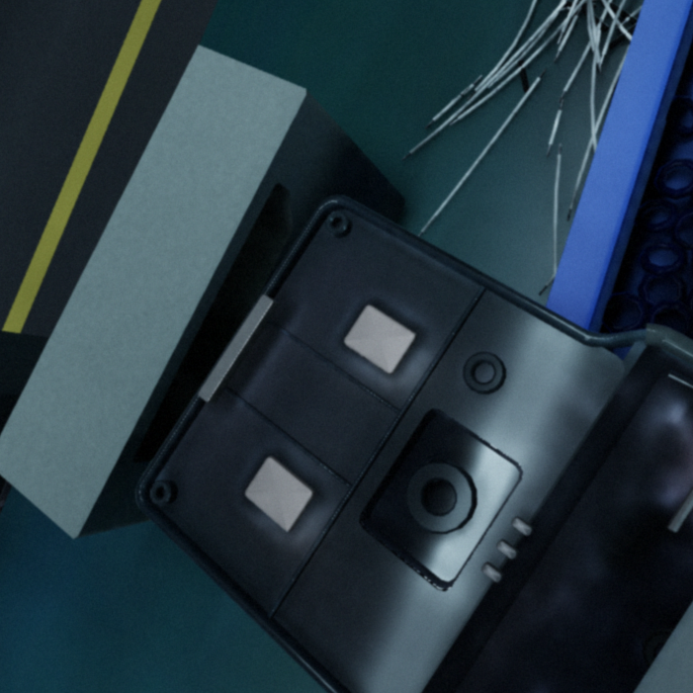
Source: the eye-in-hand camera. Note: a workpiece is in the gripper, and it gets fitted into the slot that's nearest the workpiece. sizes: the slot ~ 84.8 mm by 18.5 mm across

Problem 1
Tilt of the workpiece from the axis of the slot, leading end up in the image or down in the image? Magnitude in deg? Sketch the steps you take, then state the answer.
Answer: Leading end at [246, 348]
50 mm back along its center line: [413, 472]
If it were straight, that would be at [424, 458]
The difference has a component of 17.1 px down in the image
At about 4.87 px/mm, that's 17.1 / 4.87 = 3.5 mm
Its rear end leans asin(3.5 / 50) = 4° that way, so its leading end points up in the image
Final answer: up, 4 degrees
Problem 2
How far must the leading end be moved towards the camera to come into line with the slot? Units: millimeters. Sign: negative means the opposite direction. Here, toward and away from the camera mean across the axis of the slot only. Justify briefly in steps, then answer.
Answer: Leading end at [246, 348], slot at [221, 328]
Gap along the axis ≈ 21.3 mm
Pushed straight in, it lands at [182, 308]
Its miss has a component of 43.6 px towards the camera
Scale that way ≈ 2.2 px/mm
Offset = 43.6 / 2.2 = 19.8 mm
Final answer: -19.8
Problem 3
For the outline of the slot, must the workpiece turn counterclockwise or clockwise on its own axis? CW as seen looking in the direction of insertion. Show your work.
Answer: Across its leading end, its midline runs from [152, 491] to [339, 205]
Matched to the slot, that would run from [161, 490] to [334, 200]
So it's rolled about 4° clockwise
Final answer: counterclockwise
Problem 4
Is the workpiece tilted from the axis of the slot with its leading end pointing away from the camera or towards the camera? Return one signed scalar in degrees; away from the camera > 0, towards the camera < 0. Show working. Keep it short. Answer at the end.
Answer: If it were straight, the workpiece would be seen about 60° from end-on
It's seen about 59° from end-on
Its rear end leans 60 - 59 = 1° towards the camera, so its leading end points away from the camera
Final answer: 1
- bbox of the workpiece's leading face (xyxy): [132, 197, 337, 492]
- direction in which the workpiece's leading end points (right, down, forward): [-0.77, -0.50, 0.38]
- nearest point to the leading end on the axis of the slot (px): [280, 364]
